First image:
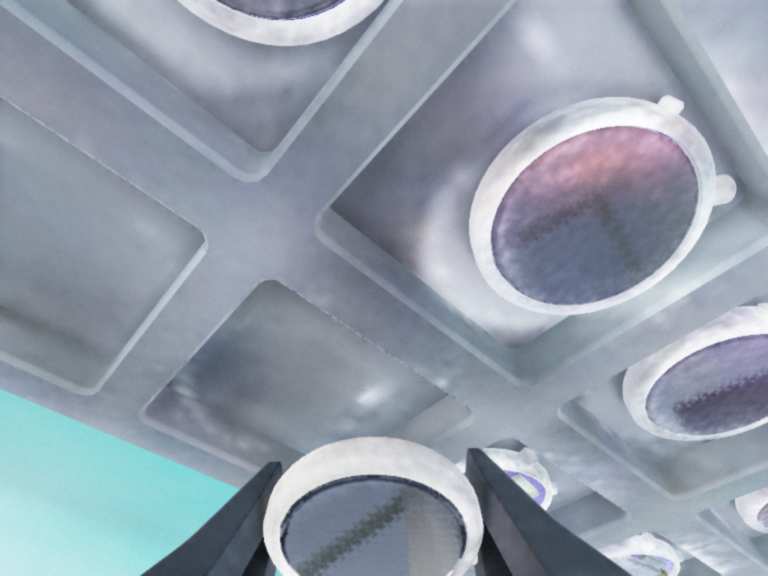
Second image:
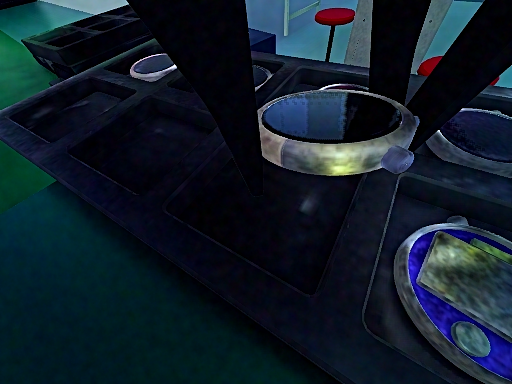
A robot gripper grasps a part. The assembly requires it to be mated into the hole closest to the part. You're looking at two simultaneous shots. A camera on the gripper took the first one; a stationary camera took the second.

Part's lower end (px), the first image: (373, 510)
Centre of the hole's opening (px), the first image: (307, 417)
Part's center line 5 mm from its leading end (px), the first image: (373, 531)
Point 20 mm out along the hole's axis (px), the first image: (293, 492)
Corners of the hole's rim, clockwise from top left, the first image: (265, 273), (482, 416), (332, 506), (134, 418)
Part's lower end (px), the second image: (322, 137)
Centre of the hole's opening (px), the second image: (268, 183)
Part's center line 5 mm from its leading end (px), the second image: (324, 121)
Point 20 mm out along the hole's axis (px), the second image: (266, 146)
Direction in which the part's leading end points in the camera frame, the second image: [0.10, 0.75, 0.66]
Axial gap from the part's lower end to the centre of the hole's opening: 22.1 mm
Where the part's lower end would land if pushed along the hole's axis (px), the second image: (313, 181)
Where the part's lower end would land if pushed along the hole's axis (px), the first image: (376, 425)
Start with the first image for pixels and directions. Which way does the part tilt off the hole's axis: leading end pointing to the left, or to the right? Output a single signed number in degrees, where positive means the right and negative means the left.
0
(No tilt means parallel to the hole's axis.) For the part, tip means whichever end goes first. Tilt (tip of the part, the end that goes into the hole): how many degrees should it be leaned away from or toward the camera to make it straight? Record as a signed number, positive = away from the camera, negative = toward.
-12°
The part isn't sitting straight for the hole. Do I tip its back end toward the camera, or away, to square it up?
Away
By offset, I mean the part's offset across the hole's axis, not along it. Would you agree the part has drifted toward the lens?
No
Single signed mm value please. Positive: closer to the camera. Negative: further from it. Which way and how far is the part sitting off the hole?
-1.0
